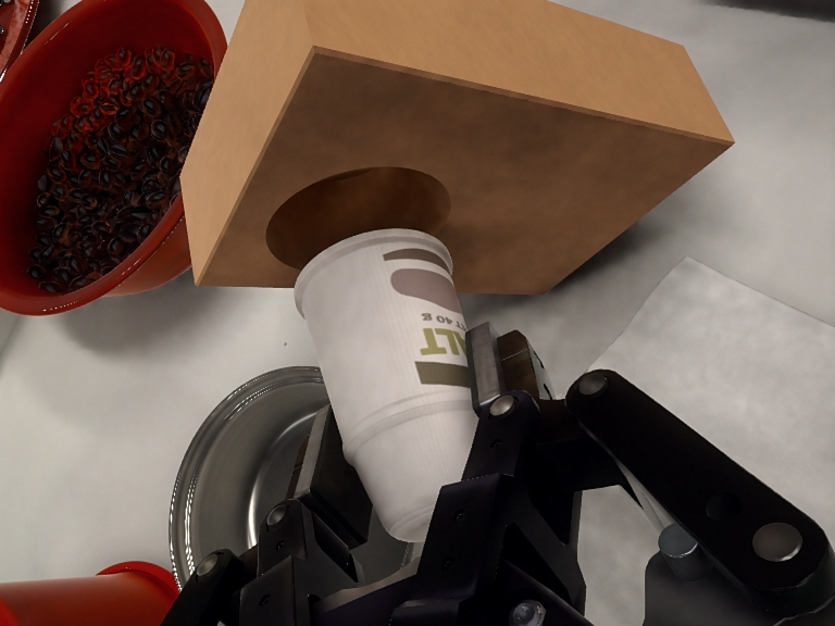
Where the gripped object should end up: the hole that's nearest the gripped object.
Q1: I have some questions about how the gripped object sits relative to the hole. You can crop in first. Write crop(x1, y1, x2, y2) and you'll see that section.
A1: crop(120, 80, 610, 570)
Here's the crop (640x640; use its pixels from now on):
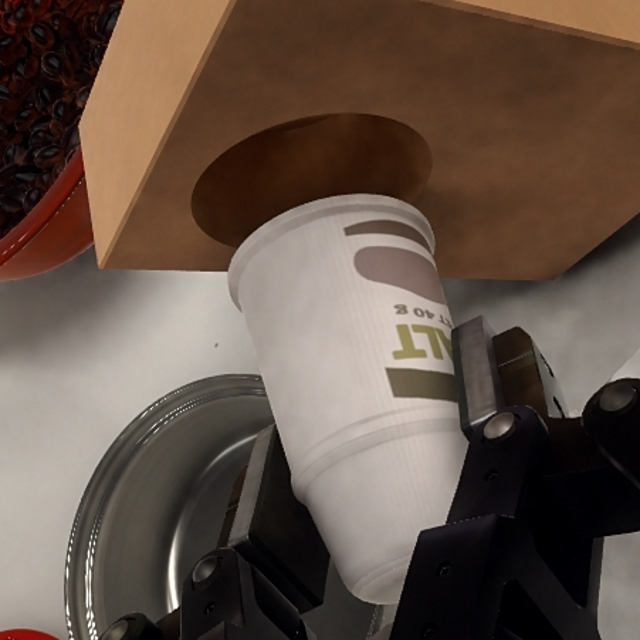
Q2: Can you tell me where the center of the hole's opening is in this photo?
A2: (314, 190)
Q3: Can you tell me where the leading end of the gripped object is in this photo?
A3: (331, 261)
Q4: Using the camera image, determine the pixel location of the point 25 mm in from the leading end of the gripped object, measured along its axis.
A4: (360, 359)
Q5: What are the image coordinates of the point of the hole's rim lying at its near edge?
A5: (296, 119)
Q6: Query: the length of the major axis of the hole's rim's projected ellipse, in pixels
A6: 246
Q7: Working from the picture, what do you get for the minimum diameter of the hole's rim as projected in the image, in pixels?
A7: 130
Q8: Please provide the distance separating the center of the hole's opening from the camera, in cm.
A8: 18.7 cm
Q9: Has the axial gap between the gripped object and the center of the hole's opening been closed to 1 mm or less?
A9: no
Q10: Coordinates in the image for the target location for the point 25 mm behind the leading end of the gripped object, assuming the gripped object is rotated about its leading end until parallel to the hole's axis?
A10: (358, 366)
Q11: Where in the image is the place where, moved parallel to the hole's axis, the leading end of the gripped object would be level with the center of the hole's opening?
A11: (324, 234)
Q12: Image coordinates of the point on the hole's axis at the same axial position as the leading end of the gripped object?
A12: (321, 219)
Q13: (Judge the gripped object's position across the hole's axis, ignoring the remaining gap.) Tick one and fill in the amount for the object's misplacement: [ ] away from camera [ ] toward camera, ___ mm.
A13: Away from camera, 19 mm
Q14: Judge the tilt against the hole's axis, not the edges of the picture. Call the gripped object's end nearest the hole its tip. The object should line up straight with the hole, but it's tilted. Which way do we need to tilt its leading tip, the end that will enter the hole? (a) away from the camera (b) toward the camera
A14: b
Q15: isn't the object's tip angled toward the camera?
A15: no
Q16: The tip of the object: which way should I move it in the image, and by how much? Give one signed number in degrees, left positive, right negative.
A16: -2°
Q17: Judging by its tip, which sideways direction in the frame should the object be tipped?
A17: Right
